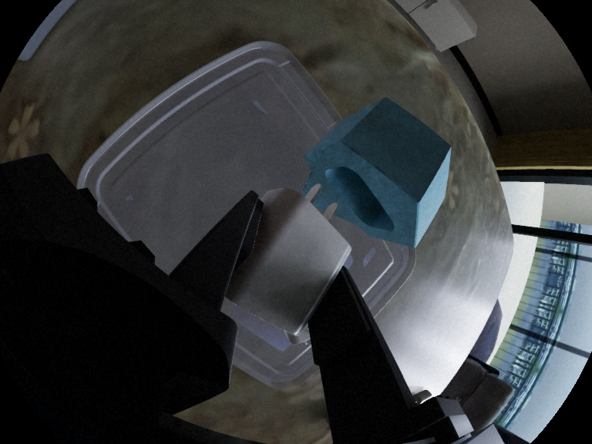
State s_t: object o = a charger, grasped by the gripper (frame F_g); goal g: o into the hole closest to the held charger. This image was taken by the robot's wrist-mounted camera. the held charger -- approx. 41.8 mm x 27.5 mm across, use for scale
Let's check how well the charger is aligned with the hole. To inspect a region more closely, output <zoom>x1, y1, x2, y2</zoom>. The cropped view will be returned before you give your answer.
<zoom>130, 30, 440, 340</zoom>
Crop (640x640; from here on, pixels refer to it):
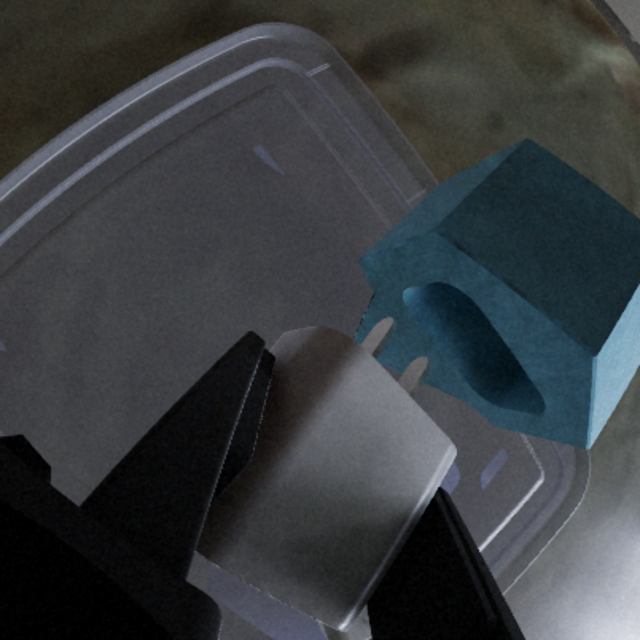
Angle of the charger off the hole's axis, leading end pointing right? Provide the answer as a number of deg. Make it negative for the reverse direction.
-8
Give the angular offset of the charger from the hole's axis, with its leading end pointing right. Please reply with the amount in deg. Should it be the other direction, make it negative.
-8
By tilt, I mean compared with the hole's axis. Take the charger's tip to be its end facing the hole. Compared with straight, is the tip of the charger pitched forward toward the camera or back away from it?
The tip is pitched back away from the camera.
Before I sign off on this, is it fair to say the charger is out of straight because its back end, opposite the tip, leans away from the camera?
No
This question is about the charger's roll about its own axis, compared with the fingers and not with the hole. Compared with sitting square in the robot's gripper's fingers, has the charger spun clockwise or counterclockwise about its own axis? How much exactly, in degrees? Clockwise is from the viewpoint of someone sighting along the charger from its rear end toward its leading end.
10 degrees clockwise
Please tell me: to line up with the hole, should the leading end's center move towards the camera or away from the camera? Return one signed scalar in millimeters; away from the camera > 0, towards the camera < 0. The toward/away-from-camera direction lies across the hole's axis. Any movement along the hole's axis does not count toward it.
10.4
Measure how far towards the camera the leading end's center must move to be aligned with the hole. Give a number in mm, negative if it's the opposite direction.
-10.4
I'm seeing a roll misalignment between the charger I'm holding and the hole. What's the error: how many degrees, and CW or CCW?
7° CW
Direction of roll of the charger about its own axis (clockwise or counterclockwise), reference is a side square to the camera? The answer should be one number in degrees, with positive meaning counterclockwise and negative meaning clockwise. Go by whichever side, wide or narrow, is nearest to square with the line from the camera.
-31
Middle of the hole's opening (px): x=474, y=352
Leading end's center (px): x=408, y=339
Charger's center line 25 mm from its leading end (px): x=346, y=432
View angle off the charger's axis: 62 degrees
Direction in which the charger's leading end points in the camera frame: [0.54, -0.79, 0.30]
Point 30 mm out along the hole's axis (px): x=397, y=443
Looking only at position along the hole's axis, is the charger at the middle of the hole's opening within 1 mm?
No
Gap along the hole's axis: 12.8 mm
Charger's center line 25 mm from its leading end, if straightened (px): x=331, y=424
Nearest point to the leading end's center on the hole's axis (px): x=443, y=389
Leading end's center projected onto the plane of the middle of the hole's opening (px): x=443, y=300
